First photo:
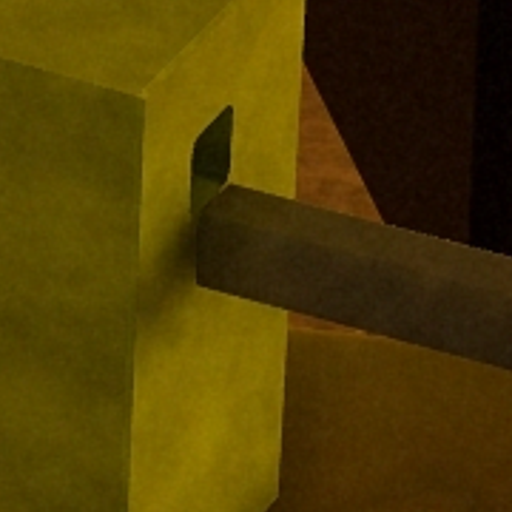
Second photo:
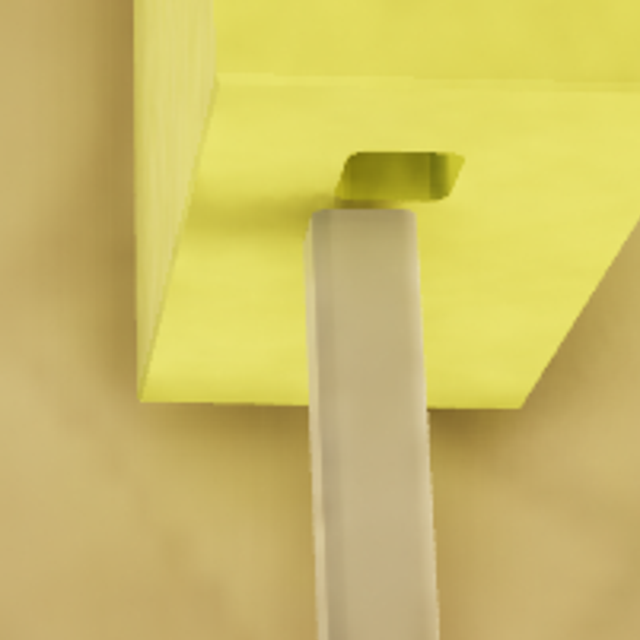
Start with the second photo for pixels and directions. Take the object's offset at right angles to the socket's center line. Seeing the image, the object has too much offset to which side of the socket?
The left

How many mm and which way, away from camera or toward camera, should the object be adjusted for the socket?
5.3 mm toward the camera.

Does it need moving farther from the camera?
No.

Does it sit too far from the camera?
Yes.
